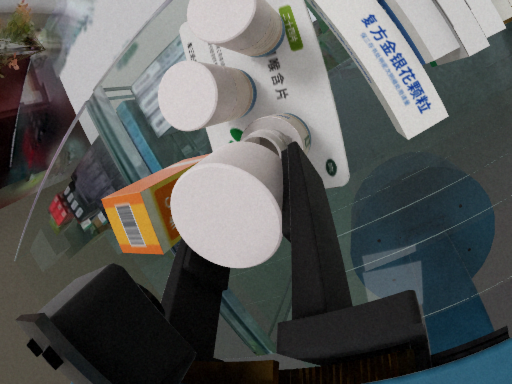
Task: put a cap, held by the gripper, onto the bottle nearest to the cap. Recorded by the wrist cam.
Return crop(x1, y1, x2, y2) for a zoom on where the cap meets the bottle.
crop(170, 110, 330, 270)
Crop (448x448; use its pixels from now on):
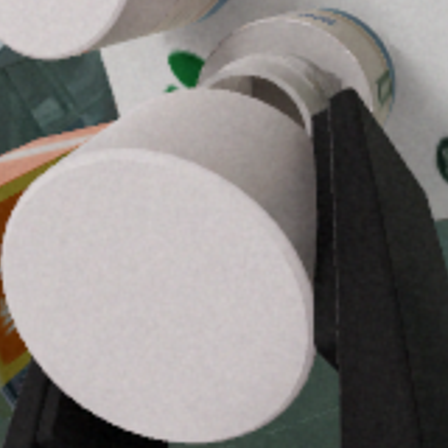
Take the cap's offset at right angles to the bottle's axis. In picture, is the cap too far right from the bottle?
Yes
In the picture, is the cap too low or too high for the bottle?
It's too low in the picture.
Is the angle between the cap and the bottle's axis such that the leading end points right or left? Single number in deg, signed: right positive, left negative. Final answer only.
-3
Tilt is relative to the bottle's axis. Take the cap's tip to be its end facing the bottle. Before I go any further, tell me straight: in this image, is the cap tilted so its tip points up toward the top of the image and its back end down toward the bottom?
Yes
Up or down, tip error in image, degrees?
Up 4°
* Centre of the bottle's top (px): (246, 136)
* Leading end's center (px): (213, 221)
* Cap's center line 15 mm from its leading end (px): (178, 269)
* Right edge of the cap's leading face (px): (350, 234)
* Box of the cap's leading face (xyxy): [89, 87, 351, 337]
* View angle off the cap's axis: 31°
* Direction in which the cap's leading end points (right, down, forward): [0.27, -0.42, 0.87]
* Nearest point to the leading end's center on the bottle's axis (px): (174, 189)
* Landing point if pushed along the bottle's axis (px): (277, 160)
